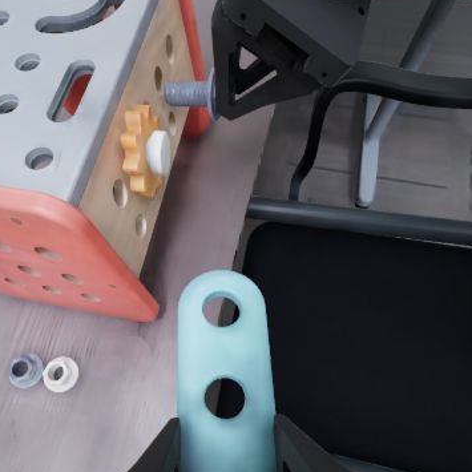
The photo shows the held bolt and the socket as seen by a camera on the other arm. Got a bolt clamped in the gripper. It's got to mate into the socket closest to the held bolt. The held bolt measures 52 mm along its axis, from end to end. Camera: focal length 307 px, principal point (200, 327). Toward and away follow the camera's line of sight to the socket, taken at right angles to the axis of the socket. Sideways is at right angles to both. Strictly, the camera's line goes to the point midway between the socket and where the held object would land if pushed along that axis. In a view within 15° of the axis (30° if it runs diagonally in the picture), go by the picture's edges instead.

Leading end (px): (167, 93)
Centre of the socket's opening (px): (159, 81)
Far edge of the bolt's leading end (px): (171, 92)
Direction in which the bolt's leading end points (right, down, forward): [-0.94, -0.21, 0.28]
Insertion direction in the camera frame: [-0.96, -0.13, 0.26]
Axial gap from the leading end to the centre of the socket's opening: 3.3 mm
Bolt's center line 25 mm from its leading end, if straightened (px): (198, 91)
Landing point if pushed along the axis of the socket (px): (163, 93)
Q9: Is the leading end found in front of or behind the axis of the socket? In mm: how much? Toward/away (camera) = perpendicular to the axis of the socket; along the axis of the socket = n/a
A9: Hard to tell from this view: somewhere between 1.0 mm behind and 13.0 mm behind. I'd look again from closer, or from another side.
